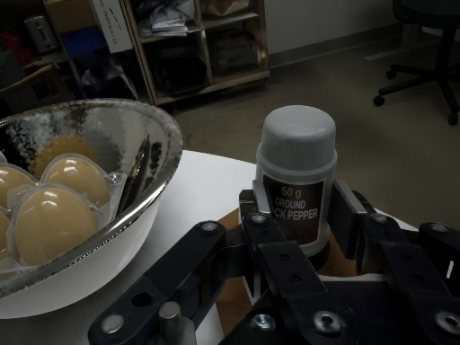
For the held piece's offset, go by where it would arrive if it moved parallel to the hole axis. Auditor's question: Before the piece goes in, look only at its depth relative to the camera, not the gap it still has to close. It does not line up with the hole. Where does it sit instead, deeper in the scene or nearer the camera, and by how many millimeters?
Deeper in the scene, 7 mm

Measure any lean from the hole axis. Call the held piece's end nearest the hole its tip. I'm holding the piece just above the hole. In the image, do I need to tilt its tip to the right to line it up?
Yes

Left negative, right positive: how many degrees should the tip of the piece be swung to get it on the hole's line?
6°

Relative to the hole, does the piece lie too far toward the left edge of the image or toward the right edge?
It lies too far toward the right edge.

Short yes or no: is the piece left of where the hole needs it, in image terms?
No

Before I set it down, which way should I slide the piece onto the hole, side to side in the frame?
Left
